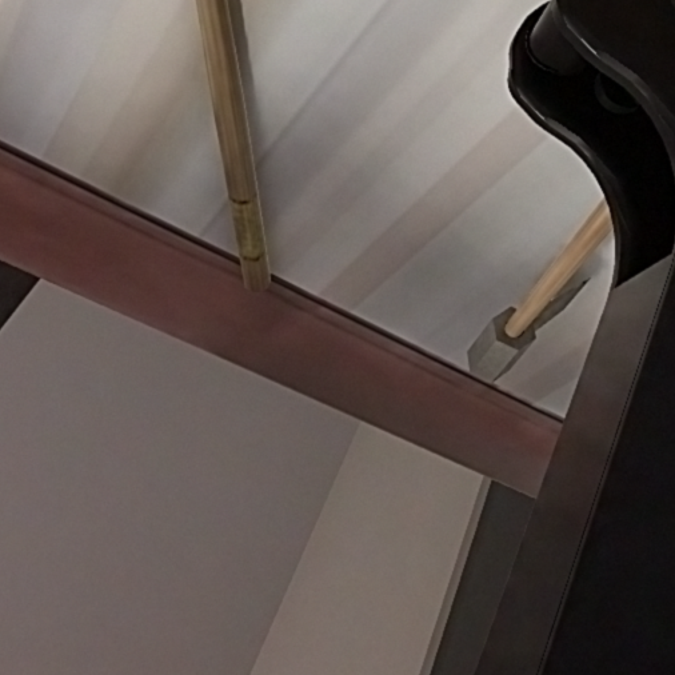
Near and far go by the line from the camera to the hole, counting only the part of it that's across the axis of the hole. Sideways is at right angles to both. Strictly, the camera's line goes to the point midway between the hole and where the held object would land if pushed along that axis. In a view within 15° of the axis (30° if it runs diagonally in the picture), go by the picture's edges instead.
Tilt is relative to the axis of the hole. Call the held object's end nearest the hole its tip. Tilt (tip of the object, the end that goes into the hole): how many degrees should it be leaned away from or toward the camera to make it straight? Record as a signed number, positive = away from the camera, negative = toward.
-4°

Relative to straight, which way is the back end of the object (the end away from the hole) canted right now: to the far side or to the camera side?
Camera side

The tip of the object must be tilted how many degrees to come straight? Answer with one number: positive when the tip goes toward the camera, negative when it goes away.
+4°

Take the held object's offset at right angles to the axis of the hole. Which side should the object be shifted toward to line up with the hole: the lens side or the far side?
the far side
